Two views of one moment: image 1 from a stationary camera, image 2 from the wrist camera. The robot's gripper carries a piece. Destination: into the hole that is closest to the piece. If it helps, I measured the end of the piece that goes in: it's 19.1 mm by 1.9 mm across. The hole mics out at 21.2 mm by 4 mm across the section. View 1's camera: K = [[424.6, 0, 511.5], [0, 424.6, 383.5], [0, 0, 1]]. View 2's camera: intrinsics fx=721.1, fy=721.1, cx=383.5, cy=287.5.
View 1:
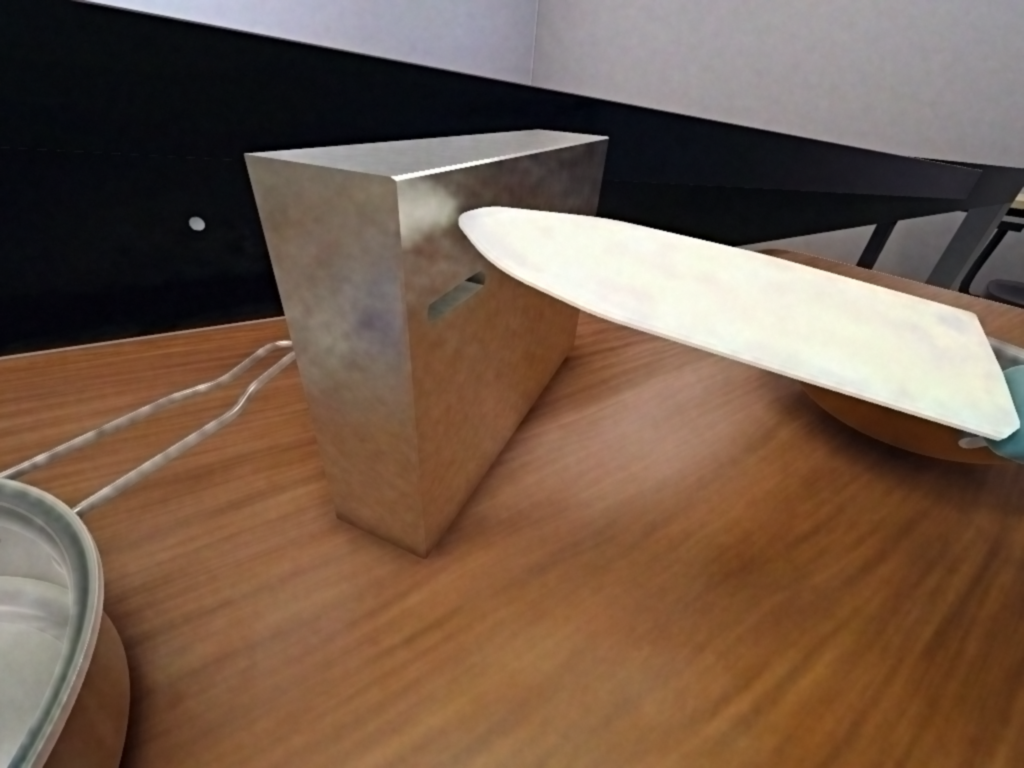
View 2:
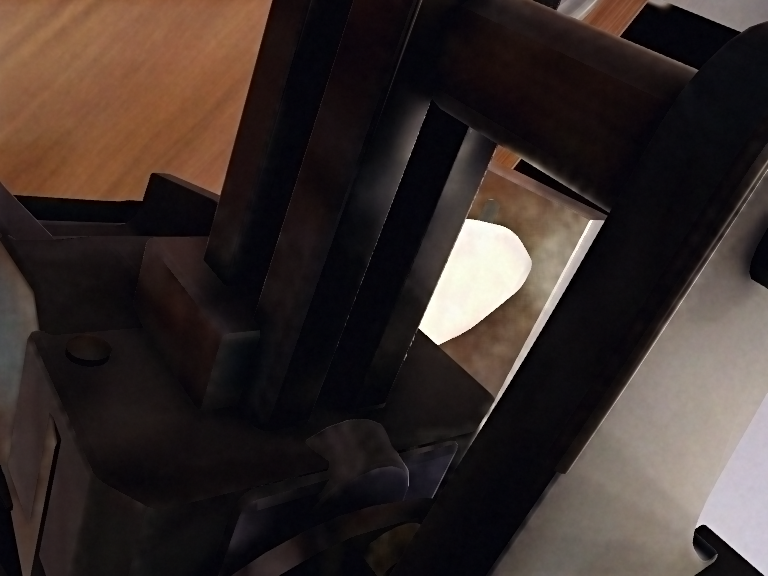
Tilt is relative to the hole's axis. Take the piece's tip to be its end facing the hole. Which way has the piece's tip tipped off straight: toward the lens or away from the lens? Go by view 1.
Toward the lens, by 11°.
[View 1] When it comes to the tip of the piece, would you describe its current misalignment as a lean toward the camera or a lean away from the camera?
Toward
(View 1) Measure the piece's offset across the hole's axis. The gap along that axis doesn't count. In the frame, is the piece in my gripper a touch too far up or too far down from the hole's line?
up
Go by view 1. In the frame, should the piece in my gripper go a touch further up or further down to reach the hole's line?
down
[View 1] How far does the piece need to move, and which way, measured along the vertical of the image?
12.6 mm toward the bottom
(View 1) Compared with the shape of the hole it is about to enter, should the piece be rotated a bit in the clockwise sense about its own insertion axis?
Yes
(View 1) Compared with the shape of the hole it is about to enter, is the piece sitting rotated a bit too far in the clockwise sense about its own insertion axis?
No
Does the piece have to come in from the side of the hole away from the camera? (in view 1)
No
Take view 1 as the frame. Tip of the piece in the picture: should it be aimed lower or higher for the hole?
lower
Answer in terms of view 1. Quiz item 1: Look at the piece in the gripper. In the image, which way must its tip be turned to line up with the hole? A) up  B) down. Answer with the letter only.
B
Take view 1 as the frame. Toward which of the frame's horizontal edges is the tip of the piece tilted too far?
Toward the top edge
